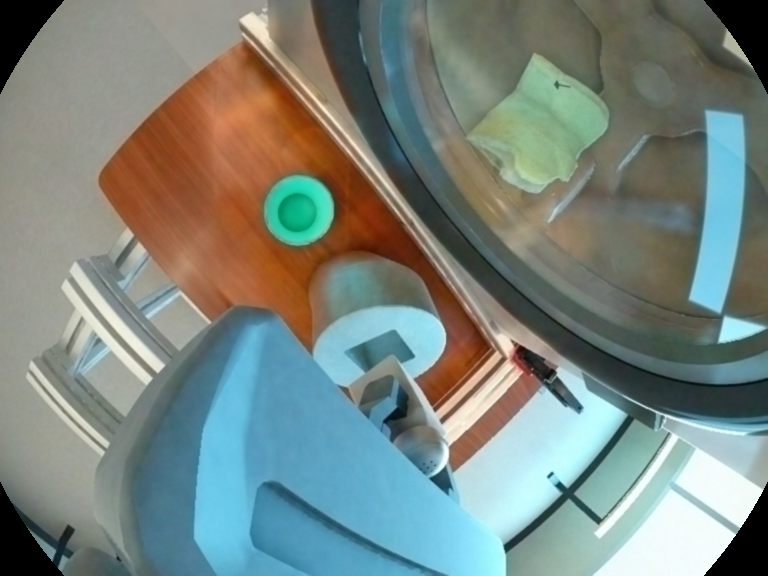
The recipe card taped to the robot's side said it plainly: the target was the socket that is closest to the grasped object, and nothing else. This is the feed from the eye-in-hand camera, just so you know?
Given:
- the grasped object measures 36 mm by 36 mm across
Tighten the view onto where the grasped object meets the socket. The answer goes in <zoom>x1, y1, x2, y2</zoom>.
<zoom>260, 210, 540, 490</zoom>
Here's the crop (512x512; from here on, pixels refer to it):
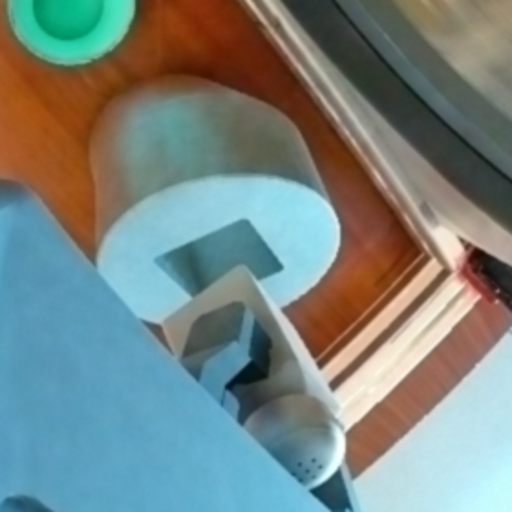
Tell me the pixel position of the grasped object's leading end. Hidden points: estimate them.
[229, 326]
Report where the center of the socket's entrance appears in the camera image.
[221, 265]
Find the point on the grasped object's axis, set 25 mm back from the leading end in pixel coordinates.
[247, 362]
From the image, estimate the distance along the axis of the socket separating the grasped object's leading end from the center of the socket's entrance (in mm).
27.3 mm
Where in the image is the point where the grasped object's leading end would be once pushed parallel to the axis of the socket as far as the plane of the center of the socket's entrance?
[216, 266]
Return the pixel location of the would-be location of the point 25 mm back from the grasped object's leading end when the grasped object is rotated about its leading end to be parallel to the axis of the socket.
[242, 388]
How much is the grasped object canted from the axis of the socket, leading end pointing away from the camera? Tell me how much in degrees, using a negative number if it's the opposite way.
29
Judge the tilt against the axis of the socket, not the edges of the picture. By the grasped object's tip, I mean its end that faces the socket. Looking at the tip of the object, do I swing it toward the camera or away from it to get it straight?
Toward
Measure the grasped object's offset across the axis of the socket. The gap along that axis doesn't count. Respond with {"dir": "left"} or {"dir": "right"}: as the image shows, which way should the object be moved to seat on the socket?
{"dir": "right"}
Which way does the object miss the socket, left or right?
left
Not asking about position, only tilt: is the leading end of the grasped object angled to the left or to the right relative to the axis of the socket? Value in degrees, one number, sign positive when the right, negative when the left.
-8
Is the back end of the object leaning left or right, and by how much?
Right, 8°
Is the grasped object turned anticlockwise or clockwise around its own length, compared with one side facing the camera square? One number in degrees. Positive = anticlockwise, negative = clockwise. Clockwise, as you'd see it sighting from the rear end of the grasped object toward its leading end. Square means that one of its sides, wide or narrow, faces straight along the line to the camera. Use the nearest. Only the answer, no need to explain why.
11
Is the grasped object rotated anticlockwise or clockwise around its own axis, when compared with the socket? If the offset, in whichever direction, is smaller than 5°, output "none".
none
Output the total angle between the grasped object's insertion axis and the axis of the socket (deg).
30°
